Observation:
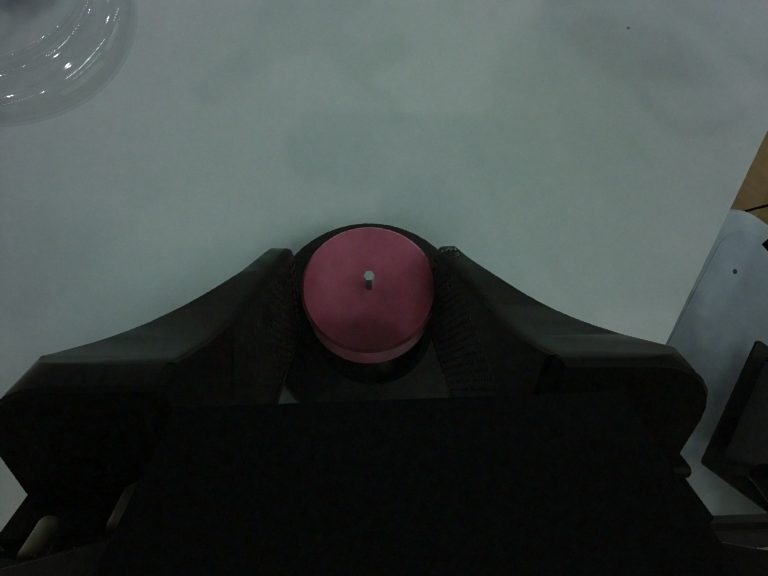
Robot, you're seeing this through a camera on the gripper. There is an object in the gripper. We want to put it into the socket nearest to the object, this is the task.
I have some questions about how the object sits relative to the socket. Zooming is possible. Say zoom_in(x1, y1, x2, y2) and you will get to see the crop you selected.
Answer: zoom_in(260, 170, 540, 450)
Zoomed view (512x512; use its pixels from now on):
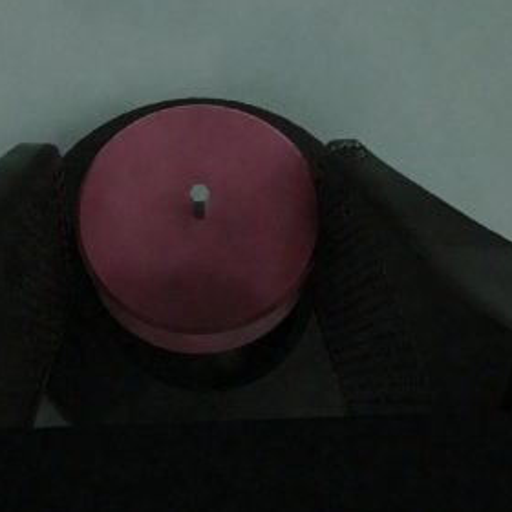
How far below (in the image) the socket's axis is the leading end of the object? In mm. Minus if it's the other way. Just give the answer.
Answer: -5
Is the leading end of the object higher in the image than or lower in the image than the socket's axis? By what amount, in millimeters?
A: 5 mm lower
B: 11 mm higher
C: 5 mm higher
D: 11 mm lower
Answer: C
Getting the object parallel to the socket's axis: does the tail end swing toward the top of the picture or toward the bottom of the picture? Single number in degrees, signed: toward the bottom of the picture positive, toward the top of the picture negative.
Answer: 11.7
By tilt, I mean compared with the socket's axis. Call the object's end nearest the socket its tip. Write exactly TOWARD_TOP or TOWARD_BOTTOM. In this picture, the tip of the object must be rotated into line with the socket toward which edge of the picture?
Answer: TOWARD_TOP
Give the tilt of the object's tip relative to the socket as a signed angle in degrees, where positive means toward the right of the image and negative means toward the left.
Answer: +7.6°
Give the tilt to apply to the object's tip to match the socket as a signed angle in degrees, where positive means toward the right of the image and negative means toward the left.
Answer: -7.6°
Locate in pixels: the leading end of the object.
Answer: [200, 243]
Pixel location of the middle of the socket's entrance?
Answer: [208, 280]
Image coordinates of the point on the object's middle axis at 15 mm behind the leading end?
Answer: [199, 206]
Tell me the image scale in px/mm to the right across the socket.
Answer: 5.8
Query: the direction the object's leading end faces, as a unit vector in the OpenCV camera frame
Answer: [-0.02, 0.38, 0.93]
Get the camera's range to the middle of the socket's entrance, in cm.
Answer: 13.5 cm
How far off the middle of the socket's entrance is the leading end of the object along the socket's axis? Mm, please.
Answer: Can't tell exactly when looking along the axis: about 1 to 15 mm. A side view would settle it.
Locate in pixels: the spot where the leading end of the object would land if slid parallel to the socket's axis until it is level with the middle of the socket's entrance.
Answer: [194, 250]
